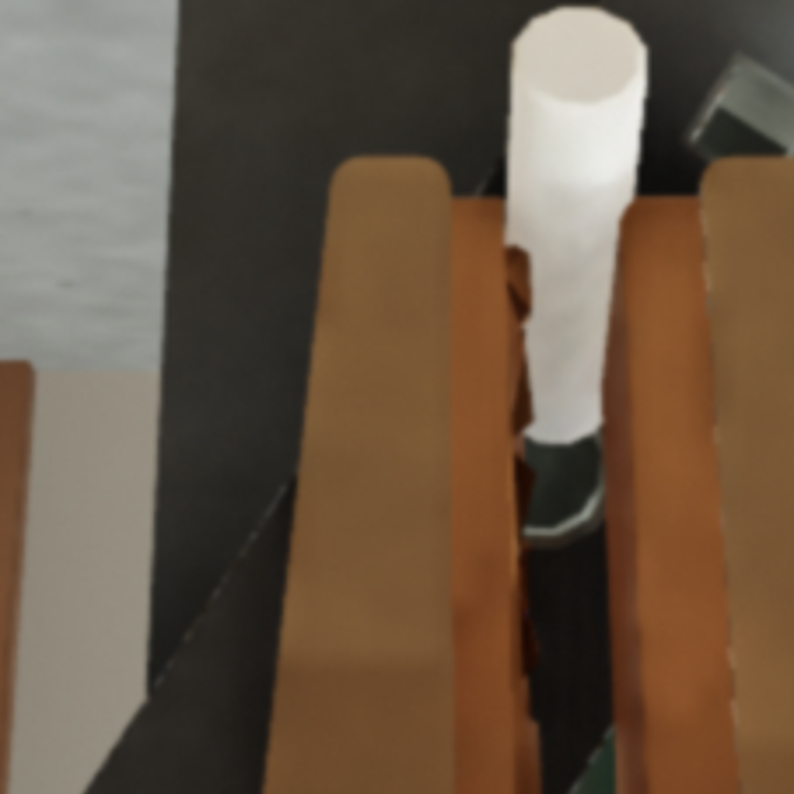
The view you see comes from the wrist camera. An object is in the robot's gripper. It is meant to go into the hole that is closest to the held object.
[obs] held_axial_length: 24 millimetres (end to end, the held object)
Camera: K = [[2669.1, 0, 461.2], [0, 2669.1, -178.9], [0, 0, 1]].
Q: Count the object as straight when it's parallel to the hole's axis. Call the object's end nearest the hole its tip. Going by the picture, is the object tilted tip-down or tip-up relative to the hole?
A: tip-down

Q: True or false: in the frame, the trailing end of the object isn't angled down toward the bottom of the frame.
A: True

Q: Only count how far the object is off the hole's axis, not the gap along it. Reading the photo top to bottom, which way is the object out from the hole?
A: Toward the top

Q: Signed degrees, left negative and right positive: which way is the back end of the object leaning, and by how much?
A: +2°
